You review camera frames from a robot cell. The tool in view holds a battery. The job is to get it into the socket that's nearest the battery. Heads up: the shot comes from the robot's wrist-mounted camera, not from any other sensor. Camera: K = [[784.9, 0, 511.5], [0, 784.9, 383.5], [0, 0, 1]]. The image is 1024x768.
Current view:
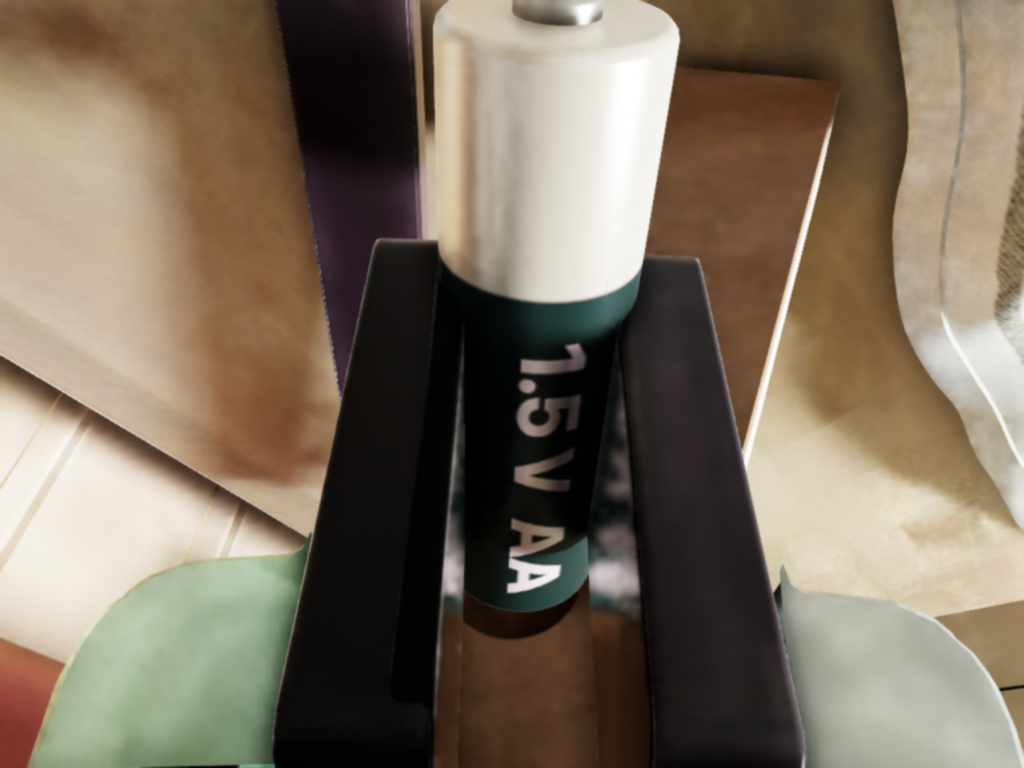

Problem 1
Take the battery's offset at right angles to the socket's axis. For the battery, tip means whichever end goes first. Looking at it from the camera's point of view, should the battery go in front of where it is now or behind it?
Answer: behind
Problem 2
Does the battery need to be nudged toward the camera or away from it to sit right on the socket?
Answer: Away from it
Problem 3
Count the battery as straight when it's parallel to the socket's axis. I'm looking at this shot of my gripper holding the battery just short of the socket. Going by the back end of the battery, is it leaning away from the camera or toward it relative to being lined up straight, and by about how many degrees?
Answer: Away from the camera, 7°
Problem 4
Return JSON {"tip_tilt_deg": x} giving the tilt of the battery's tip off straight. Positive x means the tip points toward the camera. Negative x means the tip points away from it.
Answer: {"tip_tilt_deg": 7}
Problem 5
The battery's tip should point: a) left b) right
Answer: b
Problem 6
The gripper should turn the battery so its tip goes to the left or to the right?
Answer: So the tip goes to the right.
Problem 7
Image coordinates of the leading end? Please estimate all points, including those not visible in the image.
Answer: (518, 555)
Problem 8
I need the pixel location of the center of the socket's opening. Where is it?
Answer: (513, 572)
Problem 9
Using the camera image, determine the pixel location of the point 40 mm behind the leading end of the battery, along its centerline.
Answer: (546, 164)
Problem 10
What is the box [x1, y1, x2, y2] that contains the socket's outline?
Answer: [445, 514, 582, 639]
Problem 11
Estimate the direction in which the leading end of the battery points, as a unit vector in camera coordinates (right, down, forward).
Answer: [-0.04, 0.77, 0.63]
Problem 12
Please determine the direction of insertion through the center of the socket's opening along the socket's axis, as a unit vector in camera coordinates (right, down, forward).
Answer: [0.10, 0.67, 0.74]
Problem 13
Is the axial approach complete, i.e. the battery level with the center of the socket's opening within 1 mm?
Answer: No
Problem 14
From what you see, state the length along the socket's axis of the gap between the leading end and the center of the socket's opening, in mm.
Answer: 12.4 mm
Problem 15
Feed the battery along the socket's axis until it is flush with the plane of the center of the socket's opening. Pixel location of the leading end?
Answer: (528, 614)
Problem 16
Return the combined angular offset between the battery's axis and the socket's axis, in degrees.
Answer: 11°
